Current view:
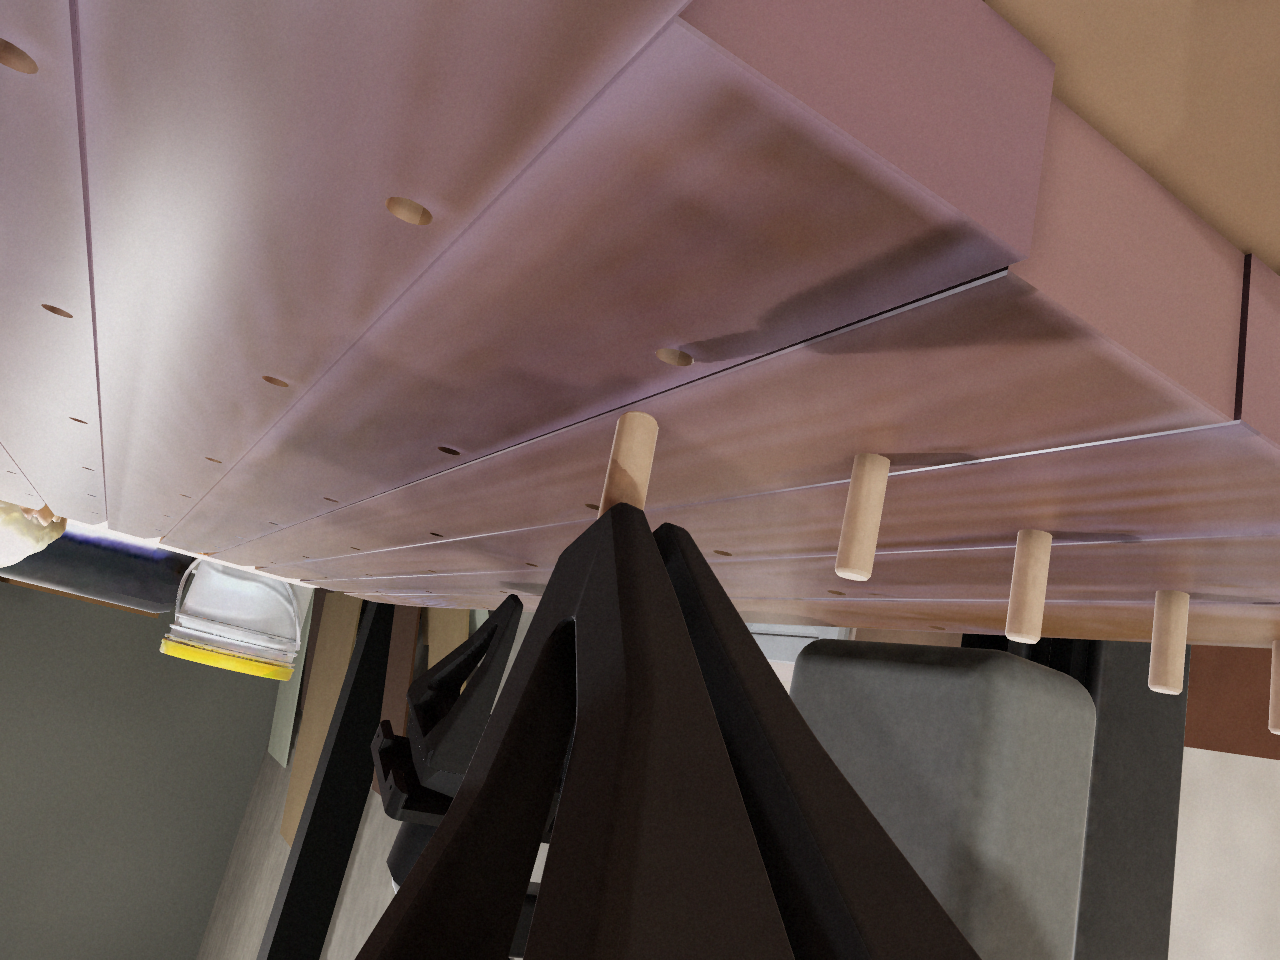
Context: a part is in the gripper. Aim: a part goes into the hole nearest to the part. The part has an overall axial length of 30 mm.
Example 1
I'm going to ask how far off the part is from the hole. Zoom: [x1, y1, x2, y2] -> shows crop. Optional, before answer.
[530, 290, 800, 560]
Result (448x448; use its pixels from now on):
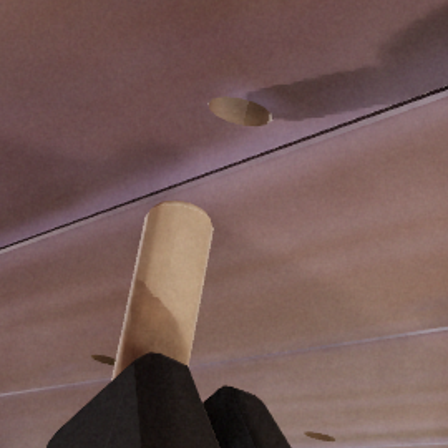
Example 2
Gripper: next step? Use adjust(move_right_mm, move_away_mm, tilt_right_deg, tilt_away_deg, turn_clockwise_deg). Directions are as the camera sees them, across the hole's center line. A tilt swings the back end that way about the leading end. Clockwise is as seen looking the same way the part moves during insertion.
adjust(2.7, -2.3, -3, 11, 0)
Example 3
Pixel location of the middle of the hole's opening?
[240, 111]
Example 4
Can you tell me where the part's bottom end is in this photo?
[180, 215]
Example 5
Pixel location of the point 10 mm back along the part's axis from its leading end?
[159, 323]
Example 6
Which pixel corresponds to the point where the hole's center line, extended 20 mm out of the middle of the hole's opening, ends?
[184, 340]
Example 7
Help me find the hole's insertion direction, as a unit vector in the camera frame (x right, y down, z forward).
[0.23, -0.94, 0.25]
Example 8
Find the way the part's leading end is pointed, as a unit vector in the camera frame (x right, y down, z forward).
[0.17, -0.89, 0.43]
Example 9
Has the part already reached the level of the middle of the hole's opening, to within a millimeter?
no
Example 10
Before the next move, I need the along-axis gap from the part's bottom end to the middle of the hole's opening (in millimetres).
9.2
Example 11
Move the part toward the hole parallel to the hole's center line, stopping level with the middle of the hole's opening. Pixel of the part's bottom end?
[205, 114]
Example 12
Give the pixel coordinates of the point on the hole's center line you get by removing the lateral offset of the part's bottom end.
[215, 214]
